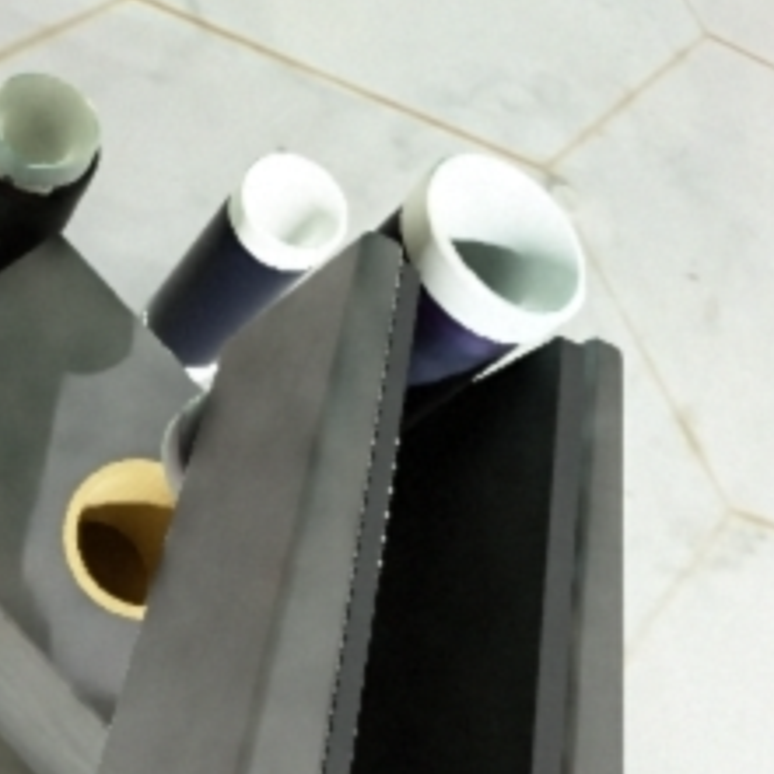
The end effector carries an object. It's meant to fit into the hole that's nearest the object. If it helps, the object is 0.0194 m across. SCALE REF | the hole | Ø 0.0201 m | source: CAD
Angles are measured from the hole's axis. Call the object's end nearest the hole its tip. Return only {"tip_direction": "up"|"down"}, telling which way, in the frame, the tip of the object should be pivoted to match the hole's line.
{"tip_direction": "up"}
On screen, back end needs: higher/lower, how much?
Lower, 6.7°
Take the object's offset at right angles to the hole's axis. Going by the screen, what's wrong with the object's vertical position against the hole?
It's high
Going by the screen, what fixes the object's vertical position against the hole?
Bring it lower
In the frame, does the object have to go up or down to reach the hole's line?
It has to go down in the frame.
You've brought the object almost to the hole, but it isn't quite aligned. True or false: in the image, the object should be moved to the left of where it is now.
True
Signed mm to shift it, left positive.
1.3 mm
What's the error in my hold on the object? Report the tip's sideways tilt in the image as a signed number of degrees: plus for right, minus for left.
-5.5°
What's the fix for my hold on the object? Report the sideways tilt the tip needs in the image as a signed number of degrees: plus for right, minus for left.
5.5°
